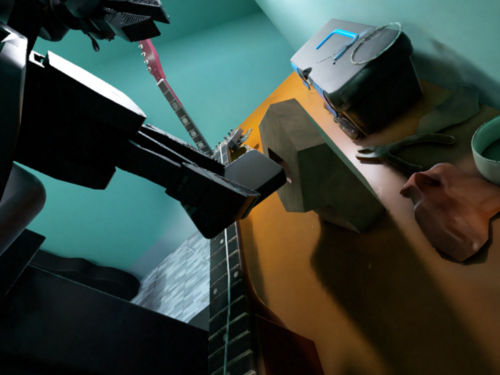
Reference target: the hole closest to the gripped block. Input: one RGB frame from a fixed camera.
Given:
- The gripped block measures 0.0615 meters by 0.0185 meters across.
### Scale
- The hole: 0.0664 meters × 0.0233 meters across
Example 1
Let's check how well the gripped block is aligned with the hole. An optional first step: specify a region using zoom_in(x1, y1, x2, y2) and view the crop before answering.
zoom_in(120, 70, 320, 270)
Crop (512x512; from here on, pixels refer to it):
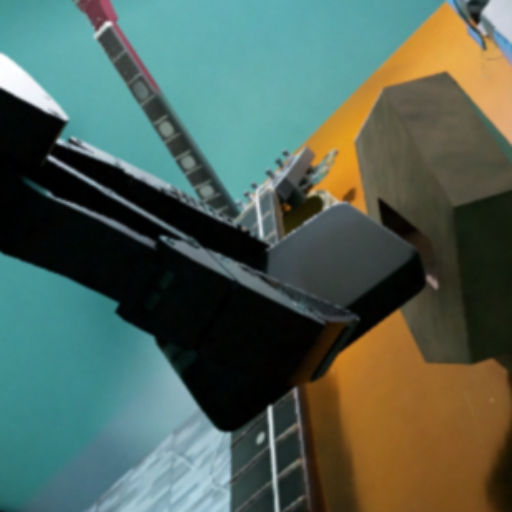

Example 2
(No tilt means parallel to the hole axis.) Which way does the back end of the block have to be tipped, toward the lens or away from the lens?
Away from the lens

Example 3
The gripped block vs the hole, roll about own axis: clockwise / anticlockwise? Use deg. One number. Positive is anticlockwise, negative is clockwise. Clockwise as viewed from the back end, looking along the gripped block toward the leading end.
-13.0

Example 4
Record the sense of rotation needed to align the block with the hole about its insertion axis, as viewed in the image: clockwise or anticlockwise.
anticlockwise

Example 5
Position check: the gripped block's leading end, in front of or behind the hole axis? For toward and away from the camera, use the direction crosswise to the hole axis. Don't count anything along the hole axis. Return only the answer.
in front
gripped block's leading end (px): (386, 237)
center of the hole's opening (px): (405, 239)
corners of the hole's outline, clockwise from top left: (376, 195), (431, 240), (438, 291), (384, 239)
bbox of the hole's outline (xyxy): [376, 195, 438, 291]
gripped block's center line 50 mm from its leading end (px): (293, 304)
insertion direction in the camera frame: [0.94, -0.29, 0.16]
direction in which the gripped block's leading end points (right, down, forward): [0.79, -0.58, 0.22]
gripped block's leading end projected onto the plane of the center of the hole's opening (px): (408, 230)
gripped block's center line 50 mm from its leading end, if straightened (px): (276, 270)
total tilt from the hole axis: 18.8 degrees
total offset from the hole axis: 9 mm
